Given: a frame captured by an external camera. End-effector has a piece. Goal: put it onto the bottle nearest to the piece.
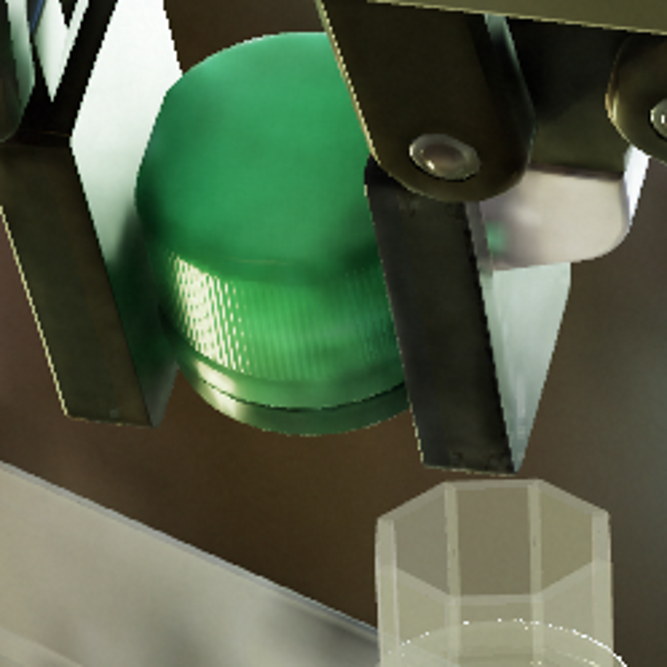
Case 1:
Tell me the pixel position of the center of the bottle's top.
(493, 540)
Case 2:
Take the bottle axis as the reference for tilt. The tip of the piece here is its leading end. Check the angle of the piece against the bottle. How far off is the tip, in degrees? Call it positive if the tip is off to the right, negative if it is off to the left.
+5°
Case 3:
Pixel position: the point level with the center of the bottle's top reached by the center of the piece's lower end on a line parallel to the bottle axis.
(337, 548)
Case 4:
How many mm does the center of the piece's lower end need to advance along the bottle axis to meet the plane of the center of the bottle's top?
23 mm
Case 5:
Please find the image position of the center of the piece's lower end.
(324, 312)
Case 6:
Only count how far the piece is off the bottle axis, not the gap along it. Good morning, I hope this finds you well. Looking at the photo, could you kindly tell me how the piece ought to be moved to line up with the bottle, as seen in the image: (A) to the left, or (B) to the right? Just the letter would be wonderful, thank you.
B
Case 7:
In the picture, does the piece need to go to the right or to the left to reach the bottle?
It needs to go to the right.
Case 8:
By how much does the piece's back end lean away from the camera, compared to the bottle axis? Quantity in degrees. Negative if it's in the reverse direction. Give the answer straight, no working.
-22
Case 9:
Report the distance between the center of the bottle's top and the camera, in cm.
38.0 cm
